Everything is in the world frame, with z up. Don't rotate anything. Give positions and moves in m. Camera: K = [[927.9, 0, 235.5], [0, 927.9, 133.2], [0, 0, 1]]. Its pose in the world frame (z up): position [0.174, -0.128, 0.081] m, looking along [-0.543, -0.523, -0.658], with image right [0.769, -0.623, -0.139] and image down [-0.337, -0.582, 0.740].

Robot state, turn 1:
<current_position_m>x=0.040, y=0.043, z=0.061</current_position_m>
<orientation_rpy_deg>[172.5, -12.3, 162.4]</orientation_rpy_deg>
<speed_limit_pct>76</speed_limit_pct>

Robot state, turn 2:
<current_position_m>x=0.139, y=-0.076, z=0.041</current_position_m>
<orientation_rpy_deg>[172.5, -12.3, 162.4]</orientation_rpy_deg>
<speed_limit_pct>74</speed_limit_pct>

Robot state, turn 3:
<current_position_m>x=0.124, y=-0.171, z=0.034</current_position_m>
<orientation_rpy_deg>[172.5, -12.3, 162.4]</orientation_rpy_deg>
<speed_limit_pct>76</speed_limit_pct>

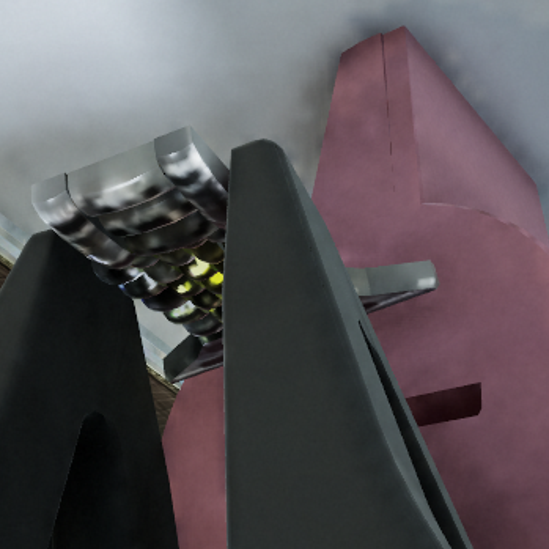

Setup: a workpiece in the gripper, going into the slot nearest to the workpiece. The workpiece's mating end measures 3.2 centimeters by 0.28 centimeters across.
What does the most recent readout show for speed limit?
76%
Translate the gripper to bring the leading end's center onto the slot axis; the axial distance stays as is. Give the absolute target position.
x=0.123, y=-0.171, z=0.040
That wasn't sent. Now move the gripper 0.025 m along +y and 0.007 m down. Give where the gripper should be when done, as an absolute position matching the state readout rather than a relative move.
x=0.124, y=-0.146, z=0.027
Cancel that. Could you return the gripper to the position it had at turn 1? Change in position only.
x=-0.084, y=0.214, z=0.027
